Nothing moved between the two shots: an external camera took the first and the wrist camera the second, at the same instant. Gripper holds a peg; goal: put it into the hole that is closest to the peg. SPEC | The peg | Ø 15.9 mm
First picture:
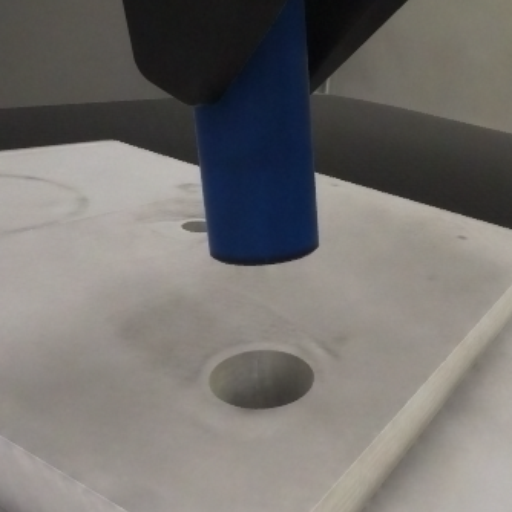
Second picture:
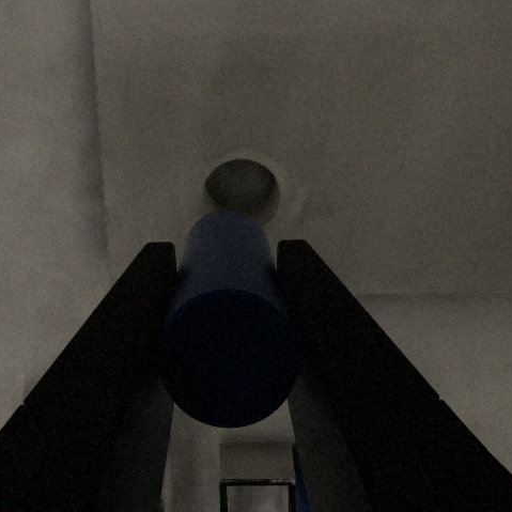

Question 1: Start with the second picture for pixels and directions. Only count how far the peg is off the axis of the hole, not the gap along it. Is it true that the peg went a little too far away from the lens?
Yes
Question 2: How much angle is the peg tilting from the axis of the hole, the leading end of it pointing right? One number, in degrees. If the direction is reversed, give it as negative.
0
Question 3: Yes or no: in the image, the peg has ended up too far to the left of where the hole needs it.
Yes
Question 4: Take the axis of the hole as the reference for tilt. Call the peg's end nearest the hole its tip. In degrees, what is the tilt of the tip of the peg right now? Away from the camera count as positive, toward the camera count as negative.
+11°
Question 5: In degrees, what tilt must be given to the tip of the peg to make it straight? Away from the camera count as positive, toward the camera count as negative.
-11°
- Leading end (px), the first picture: (266, 250)
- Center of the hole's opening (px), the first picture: (262, 376)
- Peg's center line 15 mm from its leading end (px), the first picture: (257, 152)
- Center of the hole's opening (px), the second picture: (241, 196)
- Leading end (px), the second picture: (227, 251)
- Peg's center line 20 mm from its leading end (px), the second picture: (227, 283)
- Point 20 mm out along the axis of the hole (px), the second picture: (243, 232)
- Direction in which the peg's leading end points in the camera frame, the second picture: [0.04, -0.02, 1.00]
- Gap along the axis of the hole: 0.0253 m
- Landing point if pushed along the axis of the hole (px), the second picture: (226, 203)
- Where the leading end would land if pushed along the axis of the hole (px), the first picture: (256, 388)
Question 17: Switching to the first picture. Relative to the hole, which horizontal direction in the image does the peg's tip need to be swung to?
Left
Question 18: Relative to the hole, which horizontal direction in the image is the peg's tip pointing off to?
Right
